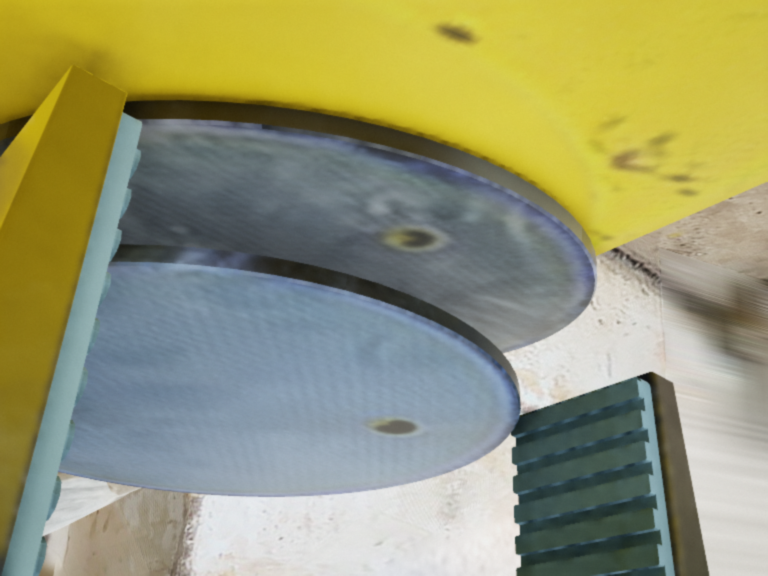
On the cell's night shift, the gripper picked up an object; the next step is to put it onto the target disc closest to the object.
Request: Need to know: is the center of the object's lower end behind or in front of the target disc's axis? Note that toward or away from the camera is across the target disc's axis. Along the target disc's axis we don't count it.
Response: behind
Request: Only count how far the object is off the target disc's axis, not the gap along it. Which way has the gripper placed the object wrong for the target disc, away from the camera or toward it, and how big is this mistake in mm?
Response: Away from the camera, 11.3 mm.
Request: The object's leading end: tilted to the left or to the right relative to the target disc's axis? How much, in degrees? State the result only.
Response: left, 0.8°
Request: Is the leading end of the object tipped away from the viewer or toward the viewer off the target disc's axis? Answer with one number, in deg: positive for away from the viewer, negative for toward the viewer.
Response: +8.9
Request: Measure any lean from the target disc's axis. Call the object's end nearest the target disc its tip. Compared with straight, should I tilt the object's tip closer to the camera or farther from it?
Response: Closer to the camera.
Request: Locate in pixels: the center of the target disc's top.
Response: [272, 289]
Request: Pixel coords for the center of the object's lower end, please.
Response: [214, 402]
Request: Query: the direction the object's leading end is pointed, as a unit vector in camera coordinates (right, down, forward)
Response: [0.02, -0.88, 0.48]
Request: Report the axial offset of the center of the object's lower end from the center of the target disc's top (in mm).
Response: 14.5 mm
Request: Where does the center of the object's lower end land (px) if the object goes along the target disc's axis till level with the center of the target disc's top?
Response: [227, 308]
